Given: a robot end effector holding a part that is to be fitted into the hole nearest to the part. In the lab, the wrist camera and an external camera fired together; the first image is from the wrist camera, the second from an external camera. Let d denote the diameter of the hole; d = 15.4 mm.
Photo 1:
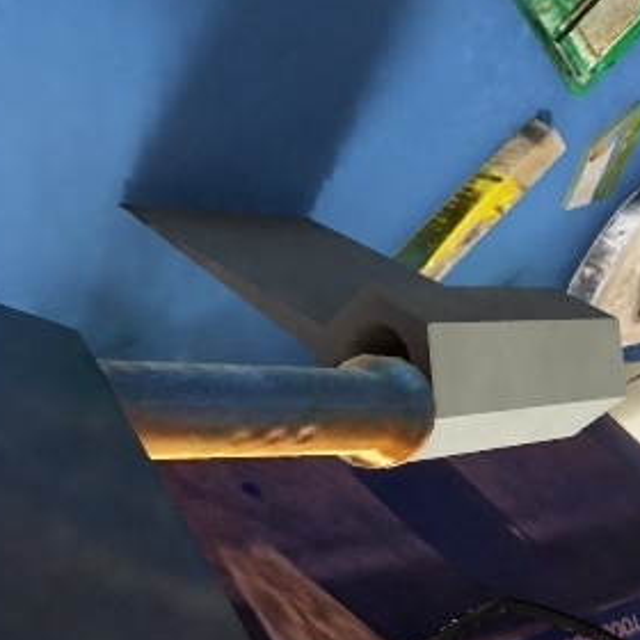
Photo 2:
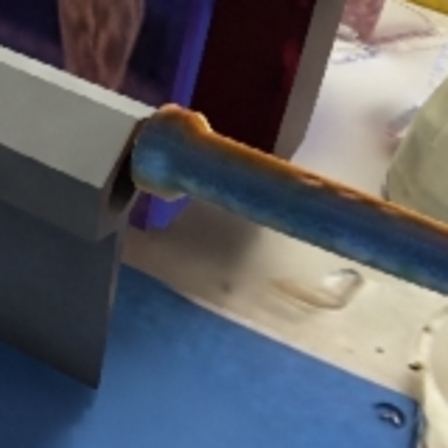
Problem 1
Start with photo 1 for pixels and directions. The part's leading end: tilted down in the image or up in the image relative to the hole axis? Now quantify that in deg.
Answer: down, 3°
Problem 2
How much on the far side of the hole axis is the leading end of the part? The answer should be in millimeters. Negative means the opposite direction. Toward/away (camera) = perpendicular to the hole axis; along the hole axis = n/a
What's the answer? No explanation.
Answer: -5.0
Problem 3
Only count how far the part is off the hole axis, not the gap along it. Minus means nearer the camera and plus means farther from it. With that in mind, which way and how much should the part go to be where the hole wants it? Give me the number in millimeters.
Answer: +5.0 mm
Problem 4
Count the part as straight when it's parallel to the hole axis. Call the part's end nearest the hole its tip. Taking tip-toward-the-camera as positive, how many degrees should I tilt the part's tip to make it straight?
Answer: 14 degrees
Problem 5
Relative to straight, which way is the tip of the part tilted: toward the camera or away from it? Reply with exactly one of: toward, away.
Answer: away
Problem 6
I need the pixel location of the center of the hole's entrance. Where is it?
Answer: x=371, y=374
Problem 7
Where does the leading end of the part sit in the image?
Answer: x=390, y=411
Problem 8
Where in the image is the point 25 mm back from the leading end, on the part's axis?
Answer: x=292, y=410
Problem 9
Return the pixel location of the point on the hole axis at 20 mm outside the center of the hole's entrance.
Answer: x=268, y=382
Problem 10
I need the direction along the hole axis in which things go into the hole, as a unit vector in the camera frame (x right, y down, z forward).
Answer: [0.74, 0.03, 0.67]
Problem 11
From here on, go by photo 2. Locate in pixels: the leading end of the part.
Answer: x=151, y=144
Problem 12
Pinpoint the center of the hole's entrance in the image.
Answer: x=129, y=176
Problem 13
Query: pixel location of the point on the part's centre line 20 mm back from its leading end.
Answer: x=257, y=187
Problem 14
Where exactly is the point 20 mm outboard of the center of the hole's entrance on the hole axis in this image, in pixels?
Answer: x=238, y=222
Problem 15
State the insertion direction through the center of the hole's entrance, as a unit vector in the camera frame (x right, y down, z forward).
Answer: [-0.89, -0.34, 0.30]
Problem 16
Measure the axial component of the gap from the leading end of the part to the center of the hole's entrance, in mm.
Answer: 2.3 mm
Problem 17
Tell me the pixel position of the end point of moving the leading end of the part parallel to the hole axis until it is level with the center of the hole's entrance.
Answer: x=139, y=139
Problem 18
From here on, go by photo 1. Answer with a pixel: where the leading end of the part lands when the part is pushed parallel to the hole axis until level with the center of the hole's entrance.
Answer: x=401, y=409
